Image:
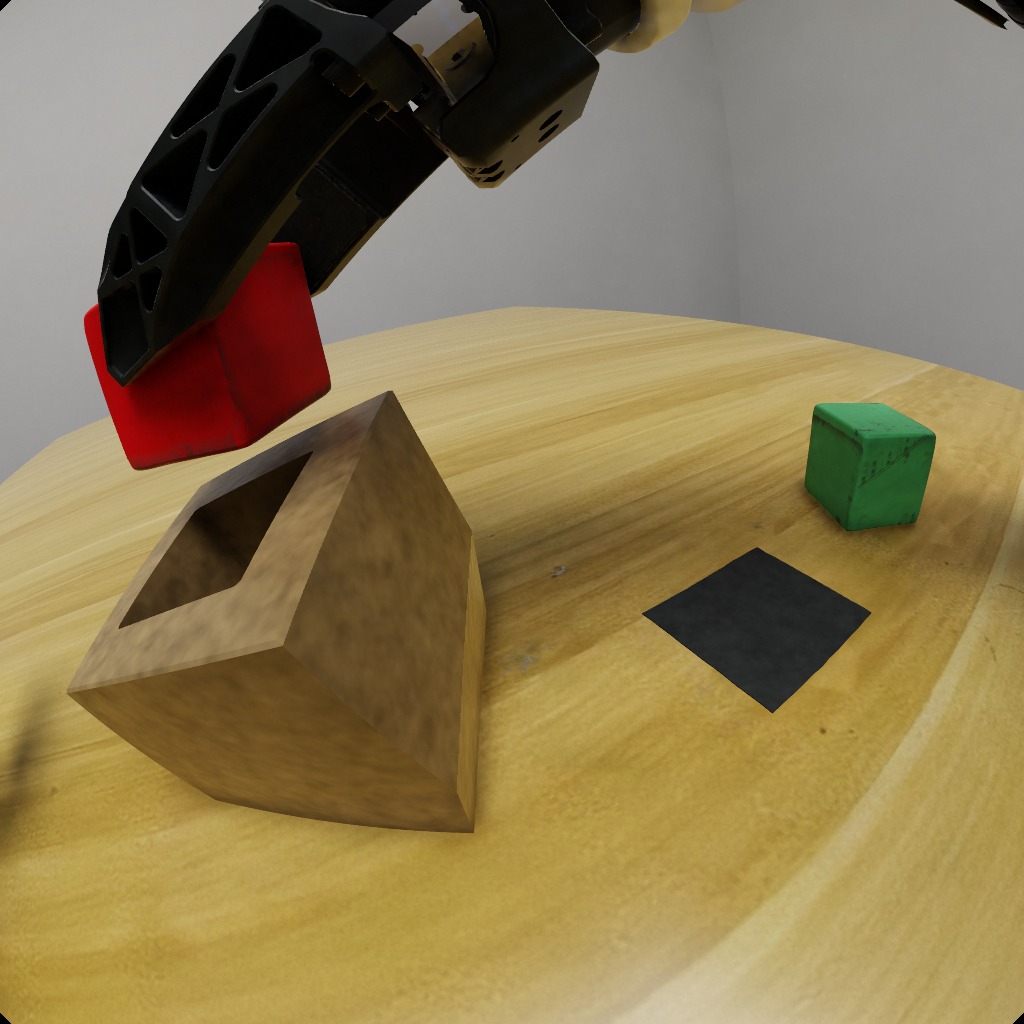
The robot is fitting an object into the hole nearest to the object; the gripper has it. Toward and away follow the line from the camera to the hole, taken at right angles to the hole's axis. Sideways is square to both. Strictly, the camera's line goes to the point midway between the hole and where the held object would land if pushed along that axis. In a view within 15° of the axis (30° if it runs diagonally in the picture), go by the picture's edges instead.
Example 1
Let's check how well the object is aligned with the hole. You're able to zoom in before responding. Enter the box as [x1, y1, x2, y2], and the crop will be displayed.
[0, 120, 550, 670]
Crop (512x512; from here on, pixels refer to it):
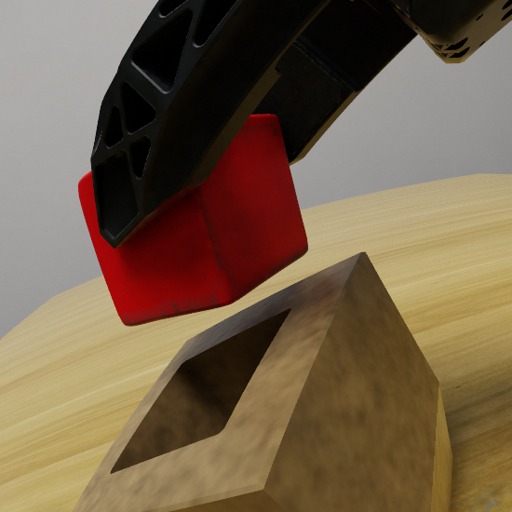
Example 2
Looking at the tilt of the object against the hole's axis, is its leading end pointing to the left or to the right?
Left
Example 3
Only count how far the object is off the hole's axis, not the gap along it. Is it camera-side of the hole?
No.
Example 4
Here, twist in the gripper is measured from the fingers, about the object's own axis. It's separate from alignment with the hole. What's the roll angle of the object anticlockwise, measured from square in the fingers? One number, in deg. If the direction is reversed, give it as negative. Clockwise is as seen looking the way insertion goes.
-5
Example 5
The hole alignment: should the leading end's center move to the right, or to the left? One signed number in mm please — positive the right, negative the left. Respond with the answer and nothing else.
-18.8
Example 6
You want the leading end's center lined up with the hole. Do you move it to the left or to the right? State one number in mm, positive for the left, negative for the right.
18.8
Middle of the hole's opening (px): (196, 388)
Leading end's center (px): (217, 288)
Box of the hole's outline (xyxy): [108, 306, 293, 474]
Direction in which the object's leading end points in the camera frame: [0.16, 0.87, 0.47]
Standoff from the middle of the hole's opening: 11.1 mm
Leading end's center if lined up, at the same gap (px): (166, 350)
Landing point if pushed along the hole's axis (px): (240, 321)
